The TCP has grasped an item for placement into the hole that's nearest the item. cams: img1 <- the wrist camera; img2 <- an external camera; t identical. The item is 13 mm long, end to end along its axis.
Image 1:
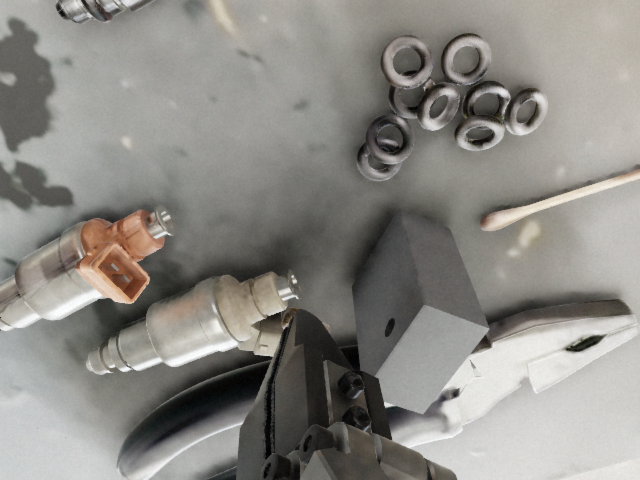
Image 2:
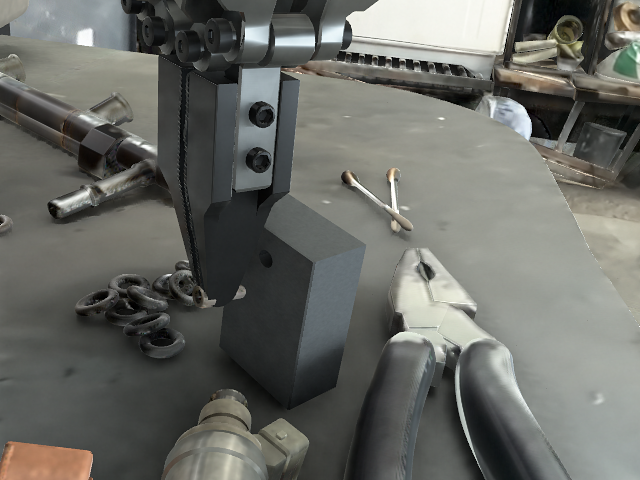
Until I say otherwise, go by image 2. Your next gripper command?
Swing the item's tail end 10 deg toward the bottom of the picture, pivoting on its leading end. Shift the item 6.3 mm toward the top of the picture and 6.6 mm away from the viewer. Then guide it straight in.
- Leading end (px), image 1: [328, 332]
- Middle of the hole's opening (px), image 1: [389, 327]
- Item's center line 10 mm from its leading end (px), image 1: [297, 321]
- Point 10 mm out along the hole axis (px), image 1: [357, 315]
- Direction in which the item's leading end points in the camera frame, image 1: [0.84, 0.36, 0.40]
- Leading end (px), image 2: [243, 291]
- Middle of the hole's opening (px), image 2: [265, 258]
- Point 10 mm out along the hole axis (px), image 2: [237, 267]
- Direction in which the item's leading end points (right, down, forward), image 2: [0.77, -0.05, 0.63]
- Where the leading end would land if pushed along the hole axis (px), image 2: [286, 276]
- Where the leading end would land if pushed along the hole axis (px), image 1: [374, 348]
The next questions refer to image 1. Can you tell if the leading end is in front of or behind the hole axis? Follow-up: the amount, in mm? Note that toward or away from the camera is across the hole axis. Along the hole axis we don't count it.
Behind, 5.8 mm
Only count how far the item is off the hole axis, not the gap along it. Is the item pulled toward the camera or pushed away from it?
pushed
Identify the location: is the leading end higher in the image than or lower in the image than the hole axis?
Lower
